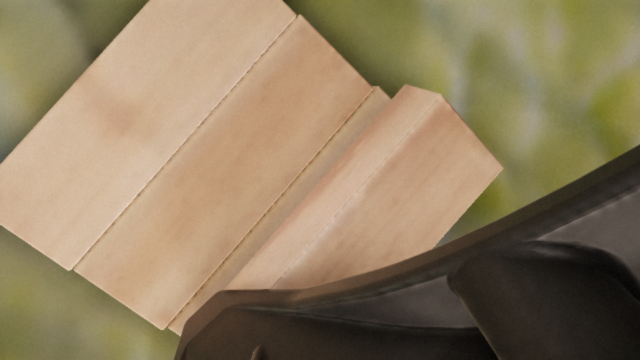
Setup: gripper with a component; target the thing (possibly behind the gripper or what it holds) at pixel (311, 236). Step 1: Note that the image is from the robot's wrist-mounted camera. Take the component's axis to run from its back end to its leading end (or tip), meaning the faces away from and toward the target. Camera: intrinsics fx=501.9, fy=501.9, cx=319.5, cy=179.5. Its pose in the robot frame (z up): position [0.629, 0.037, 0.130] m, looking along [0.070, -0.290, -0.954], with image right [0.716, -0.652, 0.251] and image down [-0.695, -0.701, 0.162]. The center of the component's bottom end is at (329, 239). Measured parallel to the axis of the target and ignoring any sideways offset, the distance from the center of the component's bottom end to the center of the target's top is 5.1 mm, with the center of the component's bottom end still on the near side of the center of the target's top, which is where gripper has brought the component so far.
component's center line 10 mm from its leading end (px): (345, 258)
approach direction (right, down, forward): [-0.25, -0.16, 0.95]
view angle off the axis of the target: 21 degrees
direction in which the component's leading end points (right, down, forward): [-0.33, -0.30, 0.89]
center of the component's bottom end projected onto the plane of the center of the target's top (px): (323, 233)
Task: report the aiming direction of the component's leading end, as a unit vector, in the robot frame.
[0.04, 0.17, -0.99]
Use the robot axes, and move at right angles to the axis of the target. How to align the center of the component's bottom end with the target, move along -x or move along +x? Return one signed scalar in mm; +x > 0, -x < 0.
-2.5
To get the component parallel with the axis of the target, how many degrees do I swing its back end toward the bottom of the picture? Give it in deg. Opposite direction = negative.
-9
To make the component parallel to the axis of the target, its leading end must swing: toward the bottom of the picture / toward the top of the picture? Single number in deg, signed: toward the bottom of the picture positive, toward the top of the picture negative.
9
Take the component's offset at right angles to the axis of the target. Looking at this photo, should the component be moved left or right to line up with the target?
It should be moved left.
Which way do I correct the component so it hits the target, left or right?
left
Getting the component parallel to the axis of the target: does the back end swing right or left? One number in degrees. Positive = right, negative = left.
-5
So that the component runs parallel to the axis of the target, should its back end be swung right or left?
left
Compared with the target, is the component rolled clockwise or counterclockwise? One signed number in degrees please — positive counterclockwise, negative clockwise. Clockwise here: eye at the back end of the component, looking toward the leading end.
1
